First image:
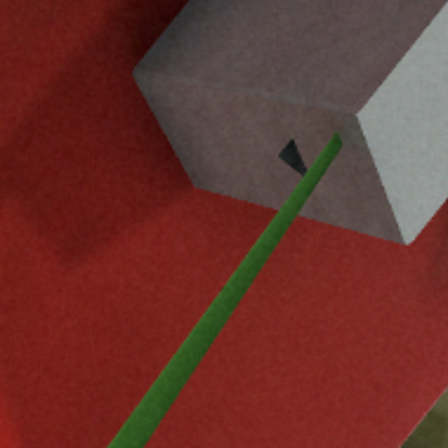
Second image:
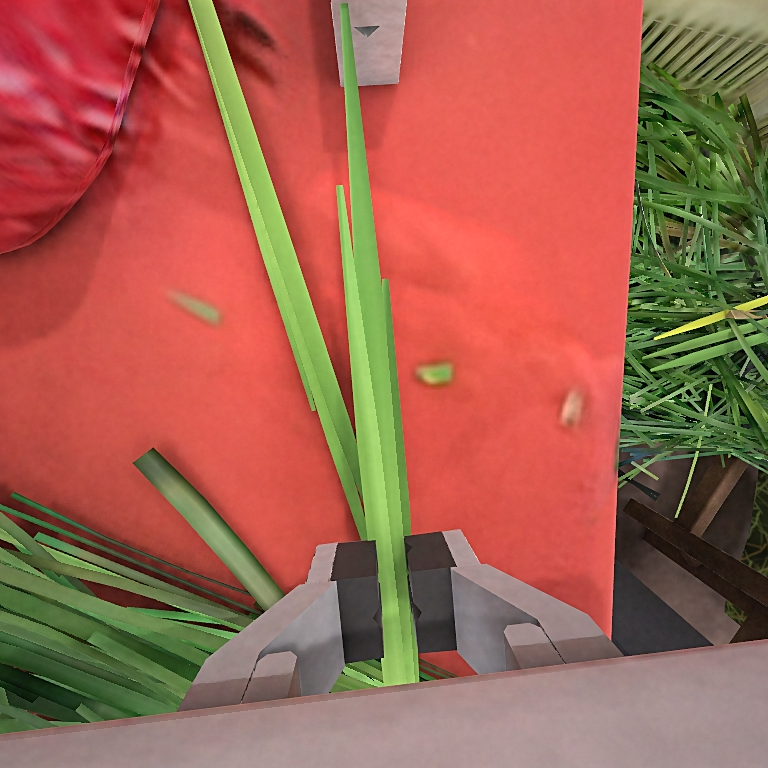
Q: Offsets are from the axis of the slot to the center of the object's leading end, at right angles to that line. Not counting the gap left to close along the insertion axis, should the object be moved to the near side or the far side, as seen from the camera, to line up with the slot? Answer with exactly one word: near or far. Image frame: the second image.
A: far
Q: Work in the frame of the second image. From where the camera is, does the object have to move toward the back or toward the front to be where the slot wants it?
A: back
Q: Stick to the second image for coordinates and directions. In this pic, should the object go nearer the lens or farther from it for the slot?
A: Farther
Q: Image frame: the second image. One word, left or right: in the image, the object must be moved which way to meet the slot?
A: right
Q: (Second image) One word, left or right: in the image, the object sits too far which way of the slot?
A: left
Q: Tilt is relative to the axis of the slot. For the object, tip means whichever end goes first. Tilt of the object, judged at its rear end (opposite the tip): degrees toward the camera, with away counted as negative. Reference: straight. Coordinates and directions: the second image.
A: 4.8°
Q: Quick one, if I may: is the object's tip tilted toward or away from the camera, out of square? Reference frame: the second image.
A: Away
